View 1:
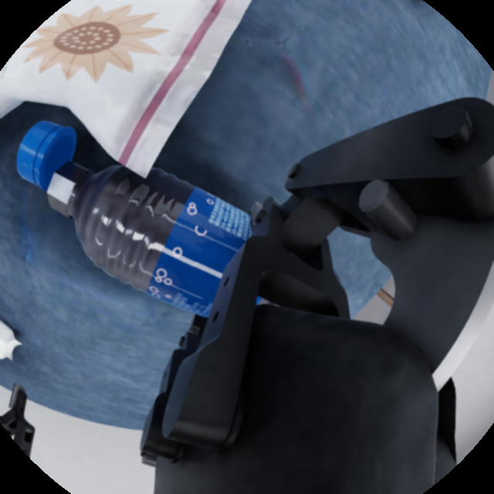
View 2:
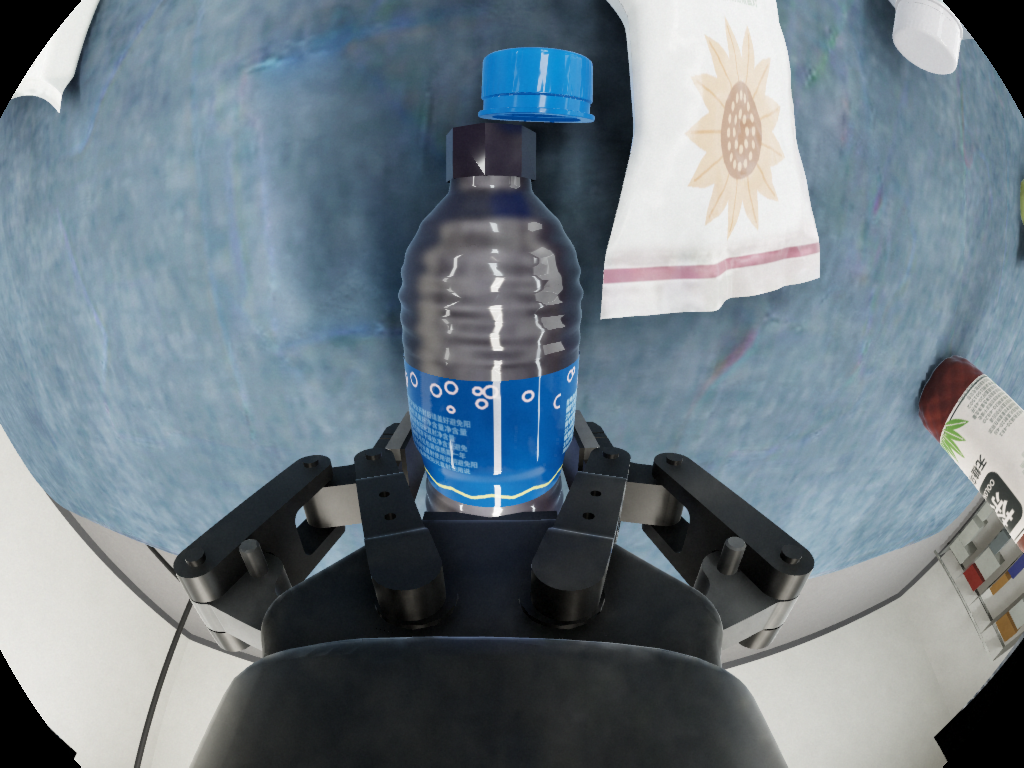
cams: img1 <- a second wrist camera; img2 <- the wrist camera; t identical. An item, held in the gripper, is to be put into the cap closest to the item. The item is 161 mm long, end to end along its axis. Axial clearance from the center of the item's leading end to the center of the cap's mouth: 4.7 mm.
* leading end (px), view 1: (63, 184)
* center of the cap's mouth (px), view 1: (59, 159)
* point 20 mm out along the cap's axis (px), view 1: (90, 172)
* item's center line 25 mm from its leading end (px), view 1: (97, 203)
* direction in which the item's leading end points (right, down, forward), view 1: [-0.85, -0.42, -0.31]
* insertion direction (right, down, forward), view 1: [-0.81, -0.34, -0.48]
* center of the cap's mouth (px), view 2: (536, 117)
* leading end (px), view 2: (490, 133)
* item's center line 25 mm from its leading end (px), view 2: (490, 214)
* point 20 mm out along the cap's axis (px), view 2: (534, 183)
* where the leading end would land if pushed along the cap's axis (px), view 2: (490, 117)
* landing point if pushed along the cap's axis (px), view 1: (56, 181)
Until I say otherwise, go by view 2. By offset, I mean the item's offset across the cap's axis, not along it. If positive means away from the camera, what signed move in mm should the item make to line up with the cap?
-3.3 mm
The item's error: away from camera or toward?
Away from the camera.
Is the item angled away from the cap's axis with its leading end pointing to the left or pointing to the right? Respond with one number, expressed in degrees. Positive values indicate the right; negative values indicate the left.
-1
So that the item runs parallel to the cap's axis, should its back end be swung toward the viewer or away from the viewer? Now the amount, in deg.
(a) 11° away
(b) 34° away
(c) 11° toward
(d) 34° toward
a
